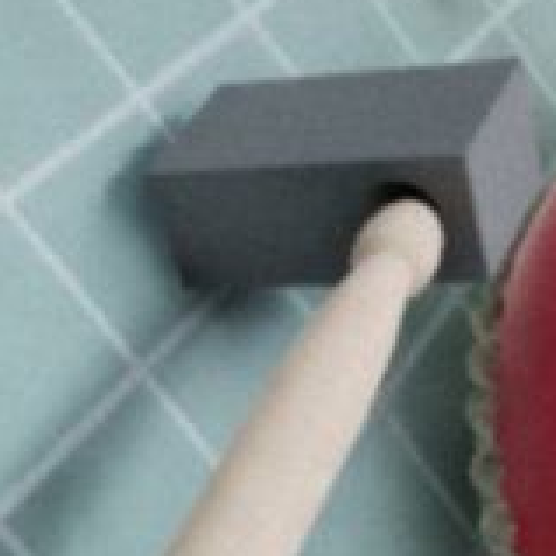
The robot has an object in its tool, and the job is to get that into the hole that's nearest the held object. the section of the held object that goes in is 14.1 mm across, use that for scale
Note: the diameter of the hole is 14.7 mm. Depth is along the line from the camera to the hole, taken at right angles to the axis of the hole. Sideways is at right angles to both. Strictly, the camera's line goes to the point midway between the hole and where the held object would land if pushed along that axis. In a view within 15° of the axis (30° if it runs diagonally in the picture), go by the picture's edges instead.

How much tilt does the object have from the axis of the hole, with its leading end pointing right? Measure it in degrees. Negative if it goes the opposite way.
-1
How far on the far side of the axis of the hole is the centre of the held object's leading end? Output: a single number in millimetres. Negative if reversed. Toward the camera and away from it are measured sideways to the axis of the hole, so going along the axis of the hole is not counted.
-2.4
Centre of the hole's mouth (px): (399, 219)
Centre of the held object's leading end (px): (415, 217)
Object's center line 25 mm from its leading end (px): (372, 297)
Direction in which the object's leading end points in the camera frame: [0.38, -0.63, 0.68]
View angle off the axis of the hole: 36°
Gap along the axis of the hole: 0.7 mm
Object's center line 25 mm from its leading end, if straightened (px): (369, 296)
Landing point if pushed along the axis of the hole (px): (417, 215)
